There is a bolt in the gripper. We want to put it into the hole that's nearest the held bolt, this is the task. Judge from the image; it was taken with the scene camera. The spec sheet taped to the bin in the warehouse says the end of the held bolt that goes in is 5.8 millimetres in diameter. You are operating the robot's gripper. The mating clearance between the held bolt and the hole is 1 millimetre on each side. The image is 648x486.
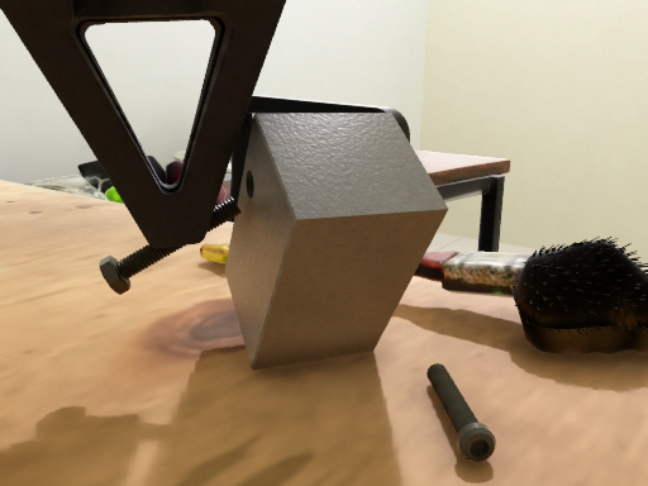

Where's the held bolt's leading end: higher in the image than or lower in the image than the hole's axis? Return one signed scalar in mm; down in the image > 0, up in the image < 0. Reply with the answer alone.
5
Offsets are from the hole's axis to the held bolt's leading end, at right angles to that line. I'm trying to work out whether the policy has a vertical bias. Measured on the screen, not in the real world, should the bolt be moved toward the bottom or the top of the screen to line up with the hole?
Top
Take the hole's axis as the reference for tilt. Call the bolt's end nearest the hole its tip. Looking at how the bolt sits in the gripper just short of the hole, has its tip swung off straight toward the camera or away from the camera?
Its tip has swung 13° toward the camera.
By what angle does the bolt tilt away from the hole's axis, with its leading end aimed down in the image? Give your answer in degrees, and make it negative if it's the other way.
-27
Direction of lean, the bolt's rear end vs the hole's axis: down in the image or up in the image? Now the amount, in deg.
Down, 27°
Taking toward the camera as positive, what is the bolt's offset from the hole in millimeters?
-6 mm
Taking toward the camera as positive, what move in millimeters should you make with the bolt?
6 mm
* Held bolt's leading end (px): (236, 204)
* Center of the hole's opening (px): (249, 184)
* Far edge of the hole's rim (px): (246, 184)
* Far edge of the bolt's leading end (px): (235, 203)
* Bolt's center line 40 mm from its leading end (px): (111, 276)
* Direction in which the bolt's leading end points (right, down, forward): [0.86, -0.51, 0.10]
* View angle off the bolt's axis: 90°
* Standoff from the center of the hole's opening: 3 mm
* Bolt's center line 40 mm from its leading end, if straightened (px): (87, 213)
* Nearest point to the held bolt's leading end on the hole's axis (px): (240, 184)
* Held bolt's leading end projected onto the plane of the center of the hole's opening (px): (245, 204)
